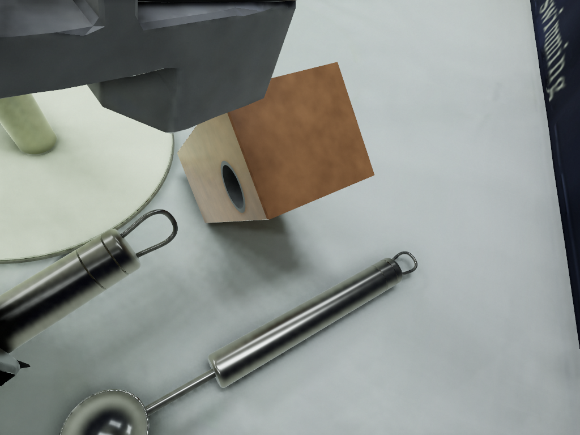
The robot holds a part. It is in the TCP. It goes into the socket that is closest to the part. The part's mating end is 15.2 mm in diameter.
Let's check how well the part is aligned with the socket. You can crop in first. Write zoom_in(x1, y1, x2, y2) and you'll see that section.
zoom_in(0, 30, 360, 390)
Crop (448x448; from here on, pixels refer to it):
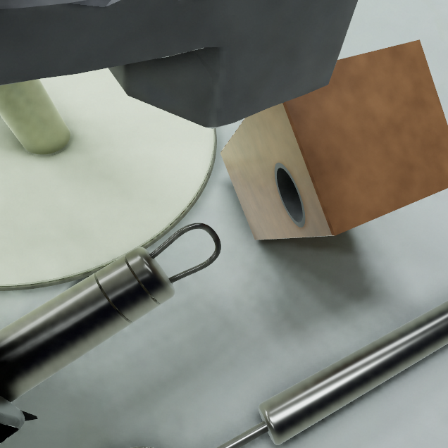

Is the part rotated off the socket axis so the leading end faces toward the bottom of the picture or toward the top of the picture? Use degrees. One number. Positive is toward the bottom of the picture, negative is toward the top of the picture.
-12

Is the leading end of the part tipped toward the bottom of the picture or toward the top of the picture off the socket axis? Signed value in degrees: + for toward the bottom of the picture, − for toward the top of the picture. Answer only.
-12
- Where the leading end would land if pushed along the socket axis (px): [296, 204]

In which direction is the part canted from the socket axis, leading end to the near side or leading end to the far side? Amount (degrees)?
Near side, 4°

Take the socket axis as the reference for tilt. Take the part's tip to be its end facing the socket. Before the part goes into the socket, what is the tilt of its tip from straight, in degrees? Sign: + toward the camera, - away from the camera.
+4°
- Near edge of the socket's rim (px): [297, 192]
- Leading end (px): [216, 233]

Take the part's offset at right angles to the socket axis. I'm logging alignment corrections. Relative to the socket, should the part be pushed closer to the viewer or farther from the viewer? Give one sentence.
It should be pushed farther from the viewer.

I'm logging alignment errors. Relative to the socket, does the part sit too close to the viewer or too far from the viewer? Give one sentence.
It sits too close to the viewer.
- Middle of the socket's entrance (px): [289, 195]
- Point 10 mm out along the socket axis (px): [257, 207]
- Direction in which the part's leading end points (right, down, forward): [0.78, -0.55, 0.29]
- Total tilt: 13°
